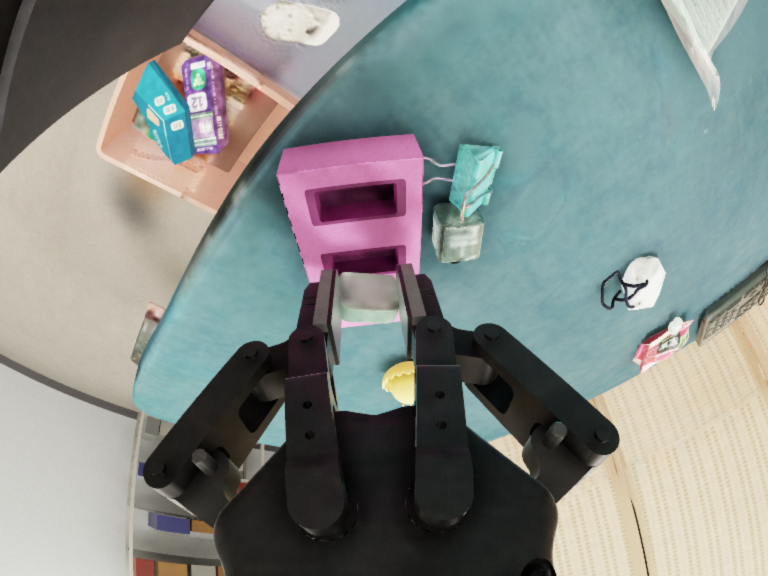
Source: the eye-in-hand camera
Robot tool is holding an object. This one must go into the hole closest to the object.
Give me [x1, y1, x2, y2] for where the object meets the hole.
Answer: [270, 190, 420, 340]
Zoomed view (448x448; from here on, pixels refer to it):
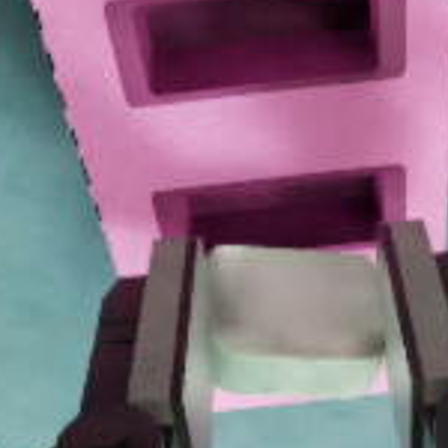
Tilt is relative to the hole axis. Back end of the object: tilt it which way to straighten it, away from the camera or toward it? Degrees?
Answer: Away from the camera, 2.5°
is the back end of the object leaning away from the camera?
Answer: no
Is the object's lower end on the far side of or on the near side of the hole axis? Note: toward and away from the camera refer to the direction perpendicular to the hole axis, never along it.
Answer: far side
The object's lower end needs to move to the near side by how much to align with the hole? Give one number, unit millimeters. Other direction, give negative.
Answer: +3.0
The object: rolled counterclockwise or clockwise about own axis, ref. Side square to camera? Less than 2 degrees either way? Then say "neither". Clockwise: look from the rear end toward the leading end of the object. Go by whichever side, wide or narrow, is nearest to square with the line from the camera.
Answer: clockwise
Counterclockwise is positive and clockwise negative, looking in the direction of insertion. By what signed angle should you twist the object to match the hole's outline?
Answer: +13.9°
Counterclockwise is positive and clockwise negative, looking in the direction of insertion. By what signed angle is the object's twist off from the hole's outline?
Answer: -13.9°
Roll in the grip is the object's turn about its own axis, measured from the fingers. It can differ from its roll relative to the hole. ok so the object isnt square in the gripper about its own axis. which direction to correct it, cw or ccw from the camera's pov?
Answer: ccw
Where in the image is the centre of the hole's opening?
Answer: (282, 219)
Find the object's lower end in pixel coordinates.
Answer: (287, 270)
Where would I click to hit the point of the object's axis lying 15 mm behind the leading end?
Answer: (293, 344)
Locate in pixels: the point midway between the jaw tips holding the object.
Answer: (293, 306)
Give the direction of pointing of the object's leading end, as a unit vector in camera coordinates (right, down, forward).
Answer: [-0.10, -0.75, 0.66]
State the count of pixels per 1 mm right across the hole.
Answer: 6.2
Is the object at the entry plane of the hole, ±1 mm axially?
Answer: no
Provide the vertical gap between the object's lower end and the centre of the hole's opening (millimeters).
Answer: 8.3
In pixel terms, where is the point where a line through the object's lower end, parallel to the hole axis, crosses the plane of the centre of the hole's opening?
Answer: (283, 231)
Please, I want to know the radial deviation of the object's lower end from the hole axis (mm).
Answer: 3.0
